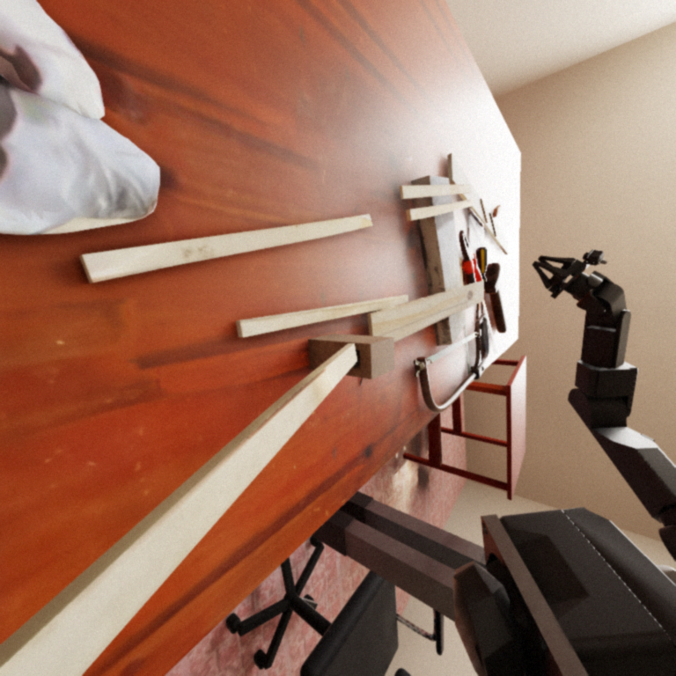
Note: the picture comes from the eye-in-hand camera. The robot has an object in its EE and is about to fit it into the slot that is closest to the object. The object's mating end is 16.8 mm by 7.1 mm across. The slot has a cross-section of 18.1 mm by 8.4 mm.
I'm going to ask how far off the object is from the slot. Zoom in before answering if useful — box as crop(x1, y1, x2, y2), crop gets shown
crop(280, 300, 380, 400)
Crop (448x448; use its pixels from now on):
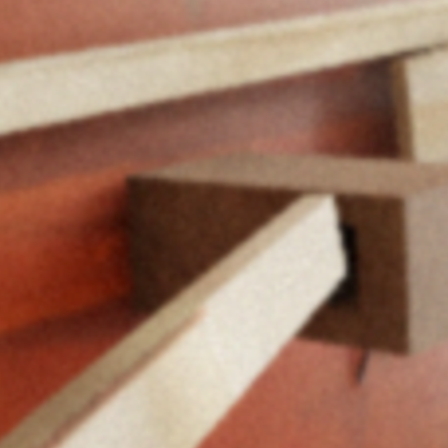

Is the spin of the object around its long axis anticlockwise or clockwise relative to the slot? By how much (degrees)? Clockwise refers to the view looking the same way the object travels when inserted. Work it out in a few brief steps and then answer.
Across its leading end, its midline runs from [318, 192] to [332, 274]
Matched to the slot, that would run from [321, 192] to [330, 274]
So it's rolled about 3° anticlockwise
Answer: Anticlockwise, 3°

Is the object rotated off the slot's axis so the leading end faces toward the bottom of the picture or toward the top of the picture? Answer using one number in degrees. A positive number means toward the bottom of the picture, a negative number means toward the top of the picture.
-13

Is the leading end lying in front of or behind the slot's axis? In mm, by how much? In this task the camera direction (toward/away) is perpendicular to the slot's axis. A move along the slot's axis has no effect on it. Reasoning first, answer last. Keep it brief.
Leading end at [325, 234], slot at [340, 266]
Gap along the axis ≈ 15.0 mm
Pushed straight in, it lands at [369, 220]
Its miss has a component of 41.7 px toward the viewer
Scale that way ≈ 3.97 px/mm
Offset = 41.7 / 3.97 = 10.5 mm
Answer: In front, 10.5 mm

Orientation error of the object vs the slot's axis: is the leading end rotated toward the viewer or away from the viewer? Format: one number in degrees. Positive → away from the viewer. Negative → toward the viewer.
+13
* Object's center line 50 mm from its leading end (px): [223, 336]
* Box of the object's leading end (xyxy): [303, 191, 348, 275]
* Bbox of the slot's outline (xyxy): [322, 221, 358, 312]
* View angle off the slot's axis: 38°
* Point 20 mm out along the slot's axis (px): [280, 287]
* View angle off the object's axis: 27°
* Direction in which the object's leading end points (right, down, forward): [0.37, -0.28, 0.89]
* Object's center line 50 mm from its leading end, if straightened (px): [145, 288]
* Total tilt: 18°
